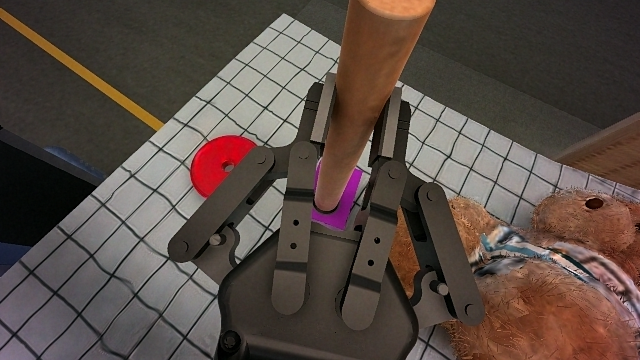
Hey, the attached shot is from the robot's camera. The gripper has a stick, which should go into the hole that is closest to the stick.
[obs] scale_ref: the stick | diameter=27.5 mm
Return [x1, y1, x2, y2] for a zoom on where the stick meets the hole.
[270, 150, 370, 250]
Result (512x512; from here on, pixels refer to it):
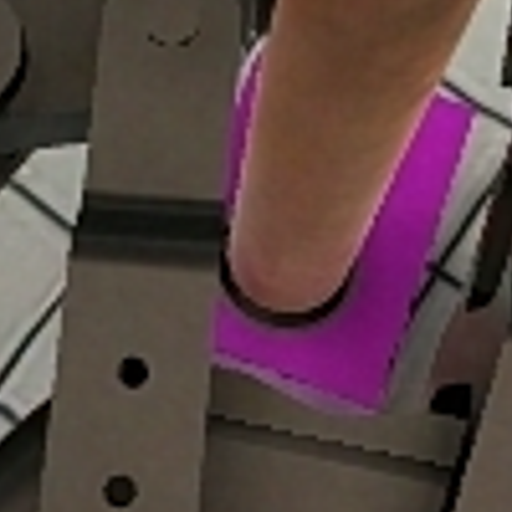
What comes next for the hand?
It's lined up and straight, so slide it straight in.
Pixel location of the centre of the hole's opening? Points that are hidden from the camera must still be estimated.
(286, 260)
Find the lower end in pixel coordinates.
(287, 255)
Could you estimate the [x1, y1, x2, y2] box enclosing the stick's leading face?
[227, 198, 348, 314]
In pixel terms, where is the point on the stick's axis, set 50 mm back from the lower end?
(312, 180)
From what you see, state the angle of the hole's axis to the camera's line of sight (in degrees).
18°
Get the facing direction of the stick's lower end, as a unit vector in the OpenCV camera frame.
[-0.07, 0.36, 0.93]
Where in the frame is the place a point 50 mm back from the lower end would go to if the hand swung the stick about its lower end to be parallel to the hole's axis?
(309, 177)
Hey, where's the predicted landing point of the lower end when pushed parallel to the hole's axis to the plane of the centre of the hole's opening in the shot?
(286, 259)
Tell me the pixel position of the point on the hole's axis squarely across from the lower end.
(287, 256)
